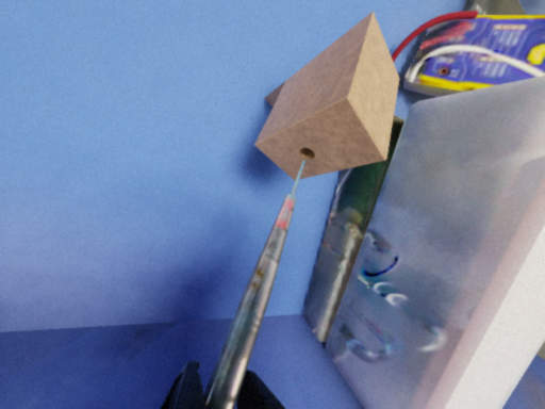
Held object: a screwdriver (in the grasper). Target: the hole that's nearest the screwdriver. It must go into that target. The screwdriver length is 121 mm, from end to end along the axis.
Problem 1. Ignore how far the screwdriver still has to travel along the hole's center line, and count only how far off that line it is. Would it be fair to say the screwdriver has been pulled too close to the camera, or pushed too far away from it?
pushed
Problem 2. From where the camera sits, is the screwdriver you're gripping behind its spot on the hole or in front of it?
Behind
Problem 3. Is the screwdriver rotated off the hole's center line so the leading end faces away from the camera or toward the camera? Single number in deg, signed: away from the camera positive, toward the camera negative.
+1
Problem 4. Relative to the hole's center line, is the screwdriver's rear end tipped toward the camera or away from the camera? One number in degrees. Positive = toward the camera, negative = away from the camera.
+1
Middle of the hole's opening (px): x=307, y=153
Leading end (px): x=304, y=161
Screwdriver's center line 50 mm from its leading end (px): x=265, y=270
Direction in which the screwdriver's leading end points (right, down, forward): [0.34, -0.86, 0.37]
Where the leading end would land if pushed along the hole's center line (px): x=305, y=157
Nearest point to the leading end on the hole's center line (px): x=305, y=157
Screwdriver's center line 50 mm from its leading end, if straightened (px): x=265, y=270
